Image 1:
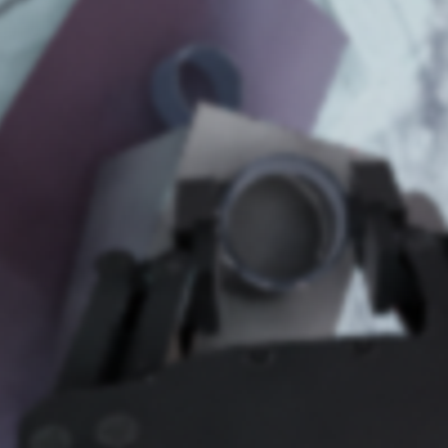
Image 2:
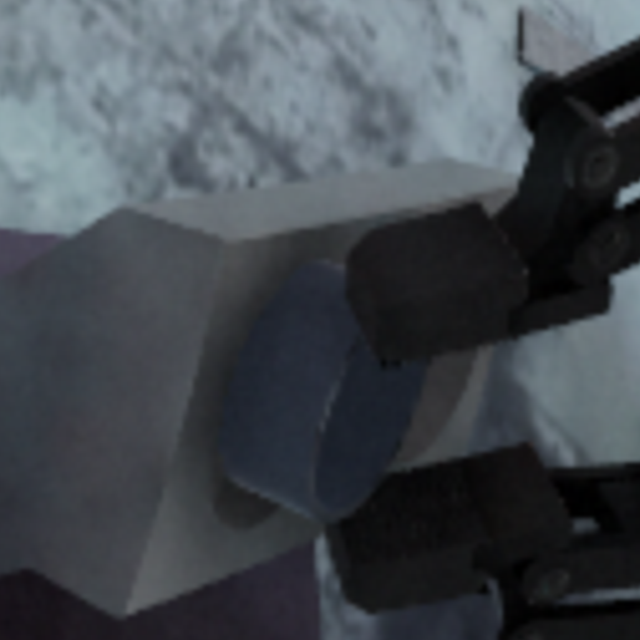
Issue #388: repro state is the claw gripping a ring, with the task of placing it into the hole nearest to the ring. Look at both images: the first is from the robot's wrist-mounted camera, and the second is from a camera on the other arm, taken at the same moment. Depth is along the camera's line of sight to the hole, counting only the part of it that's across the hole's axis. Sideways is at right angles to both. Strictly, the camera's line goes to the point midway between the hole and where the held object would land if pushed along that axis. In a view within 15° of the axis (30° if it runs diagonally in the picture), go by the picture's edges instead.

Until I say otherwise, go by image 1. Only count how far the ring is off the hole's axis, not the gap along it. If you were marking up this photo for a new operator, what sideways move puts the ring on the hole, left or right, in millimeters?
Left, 6.0 mm

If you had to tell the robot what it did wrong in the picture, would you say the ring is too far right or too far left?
I'd say it's too far right.

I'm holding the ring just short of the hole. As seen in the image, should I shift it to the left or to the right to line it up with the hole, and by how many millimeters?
To the left, 6.0 mm
